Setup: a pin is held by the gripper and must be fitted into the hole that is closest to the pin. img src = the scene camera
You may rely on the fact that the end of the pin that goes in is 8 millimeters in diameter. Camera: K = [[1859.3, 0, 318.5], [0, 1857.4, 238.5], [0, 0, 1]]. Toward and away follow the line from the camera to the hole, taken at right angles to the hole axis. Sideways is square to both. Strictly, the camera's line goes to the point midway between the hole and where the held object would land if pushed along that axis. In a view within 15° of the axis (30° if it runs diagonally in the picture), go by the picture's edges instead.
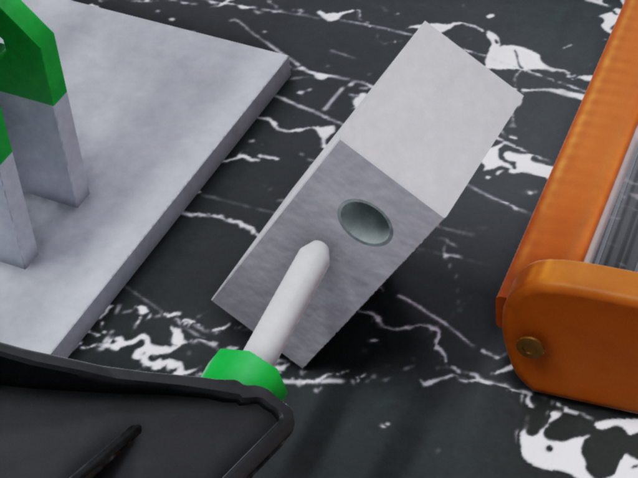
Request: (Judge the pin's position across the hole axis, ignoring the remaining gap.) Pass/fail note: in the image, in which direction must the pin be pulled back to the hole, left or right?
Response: Right
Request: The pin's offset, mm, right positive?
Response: -5.6 mm
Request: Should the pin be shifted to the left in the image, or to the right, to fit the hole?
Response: It should be shifted to the right.
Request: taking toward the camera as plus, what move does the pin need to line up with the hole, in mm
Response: +9.0 mm
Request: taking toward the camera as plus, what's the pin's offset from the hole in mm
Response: -9.0 mm
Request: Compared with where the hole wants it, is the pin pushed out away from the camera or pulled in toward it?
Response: Pushed out
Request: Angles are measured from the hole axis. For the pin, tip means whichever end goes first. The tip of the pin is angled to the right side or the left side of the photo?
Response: It is angled to the left side.
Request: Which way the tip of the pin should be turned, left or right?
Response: It should be turned to the right.
